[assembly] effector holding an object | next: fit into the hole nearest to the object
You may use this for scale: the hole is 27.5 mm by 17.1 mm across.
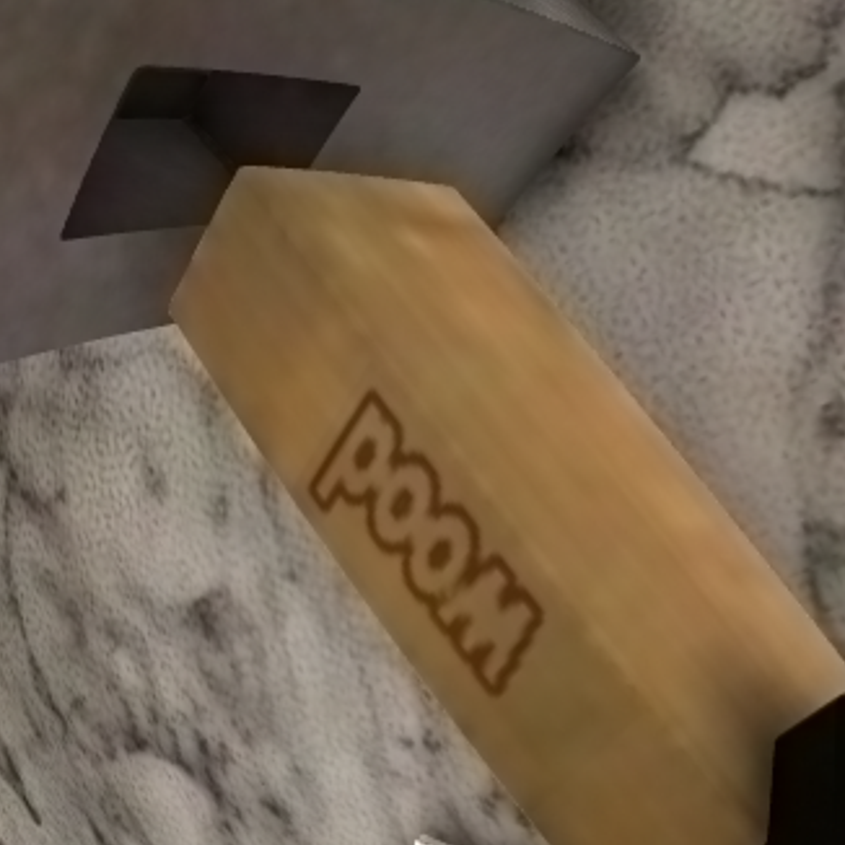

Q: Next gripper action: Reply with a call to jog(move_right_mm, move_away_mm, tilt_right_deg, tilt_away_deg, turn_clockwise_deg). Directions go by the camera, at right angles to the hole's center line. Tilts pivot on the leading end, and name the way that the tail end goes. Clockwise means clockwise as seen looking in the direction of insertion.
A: jog(-1.3, -2.6, 4, 5, 1)
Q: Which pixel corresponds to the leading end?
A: (314, 238)
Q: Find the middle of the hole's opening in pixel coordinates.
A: (216, 152)
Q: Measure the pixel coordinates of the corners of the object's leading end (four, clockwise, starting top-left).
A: (238, 161), (454, 184), (373, 298), (163, 310)
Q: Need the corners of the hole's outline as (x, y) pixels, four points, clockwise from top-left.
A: (136, 65), (363, 86), (277, 220), (57, 241)
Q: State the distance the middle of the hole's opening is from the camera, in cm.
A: 9.7 cm
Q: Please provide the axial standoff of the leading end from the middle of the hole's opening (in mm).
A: 13.8 mm
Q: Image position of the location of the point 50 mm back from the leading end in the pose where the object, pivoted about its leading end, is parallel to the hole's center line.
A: (690, 654)
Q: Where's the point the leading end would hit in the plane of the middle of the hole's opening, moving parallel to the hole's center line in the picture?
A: (237, 154)
